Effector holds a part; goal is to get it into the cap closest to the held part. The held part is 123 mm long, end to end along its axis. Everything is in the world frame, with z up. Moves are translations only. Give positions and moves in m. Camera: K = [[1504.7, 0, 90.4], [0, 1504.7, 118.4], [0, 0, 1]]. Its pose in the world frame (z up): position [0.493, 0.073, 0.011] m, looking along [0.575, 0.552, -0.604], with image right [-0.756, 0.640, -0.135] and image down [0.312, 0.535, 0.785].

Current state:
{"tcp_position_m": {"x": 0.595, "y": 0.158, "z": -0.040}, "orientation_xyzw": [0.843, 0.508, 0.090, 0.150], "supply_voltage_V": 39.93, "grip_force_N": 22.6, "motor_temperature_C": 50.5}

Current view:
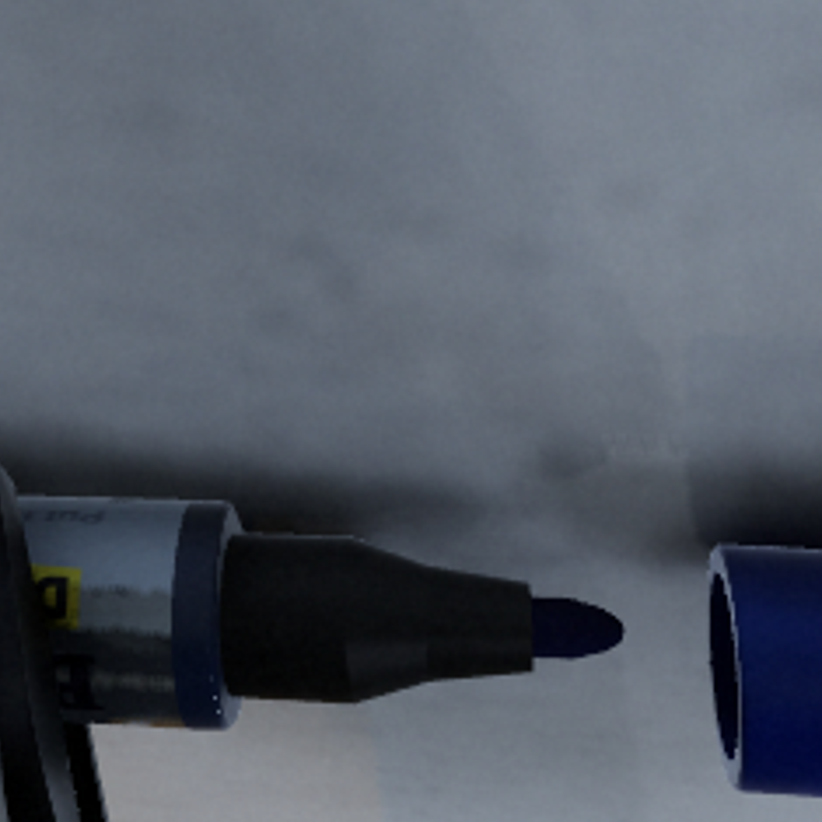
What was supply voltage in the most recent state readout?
39.93 V

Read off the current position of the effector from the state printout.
{"x": 0.595, "y": 0.158, "z": -0.040}
